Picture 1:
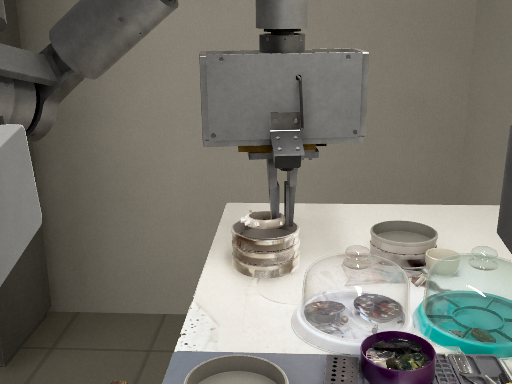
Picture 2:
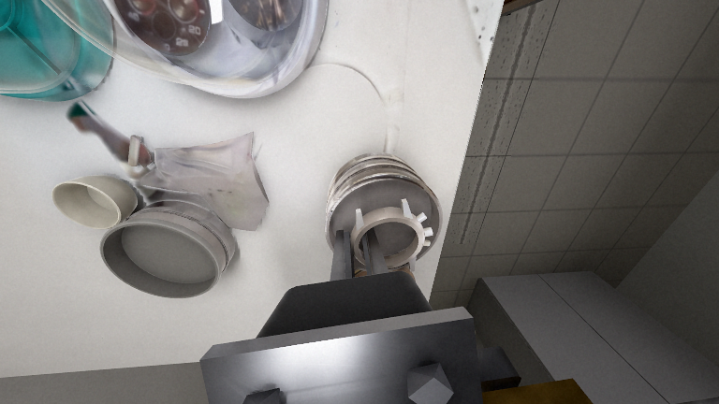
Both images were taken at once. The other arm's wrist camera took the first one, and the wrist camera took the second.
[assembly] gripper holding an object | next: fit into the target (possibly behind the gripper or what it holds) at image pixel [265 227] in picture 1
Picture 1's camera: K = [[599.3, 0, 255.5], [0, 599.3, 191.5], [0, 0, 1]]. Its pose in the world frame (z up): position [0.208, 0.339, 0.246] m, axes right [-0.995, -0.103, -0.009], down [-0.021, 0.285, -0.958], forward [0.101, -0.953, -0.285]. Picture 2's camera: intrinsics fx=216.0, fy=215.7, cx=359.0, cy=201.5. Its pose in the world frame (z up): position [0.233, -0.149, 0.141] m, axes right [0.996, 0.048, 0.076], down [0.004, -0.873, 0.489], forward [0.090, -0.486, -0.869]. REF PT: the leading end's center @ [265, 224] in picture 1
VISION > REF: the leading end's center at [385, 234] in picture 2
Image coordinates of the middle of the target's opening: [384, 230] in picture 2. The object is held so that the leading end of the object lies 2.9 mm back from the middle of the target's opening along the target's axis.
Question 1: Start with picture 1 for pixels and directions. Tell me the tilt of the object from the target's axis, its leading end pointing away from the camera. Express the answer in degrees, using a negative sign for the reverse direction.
-4

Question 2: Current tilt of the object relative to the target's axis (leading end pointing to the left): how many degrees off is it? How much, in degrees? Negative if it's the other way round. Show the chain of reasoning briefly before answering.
Leading end at [265, 224]
10 mm back along its center line: [265, 214]
If it were straight, that would be at [265, 214]
The difference has a component of 0.0 px to the left
At about 1.01 px/mm, that's 0.0 / 1.01 = 0.0 mm
Its back end leans asin(0.0 / 10) = 0° that way
Final answer: 0
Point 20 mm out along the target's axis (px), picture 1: [265, 208]
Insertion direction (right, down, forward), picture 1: [0.01, 0.96, 0.29]
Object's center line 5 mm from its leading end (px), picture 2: [387, 240]
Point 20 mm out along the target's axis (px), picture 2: [391, 254]
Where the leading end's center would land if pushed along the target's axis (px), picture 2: [384, 231]
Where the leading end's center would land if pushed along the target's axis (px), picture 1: [265, 226]
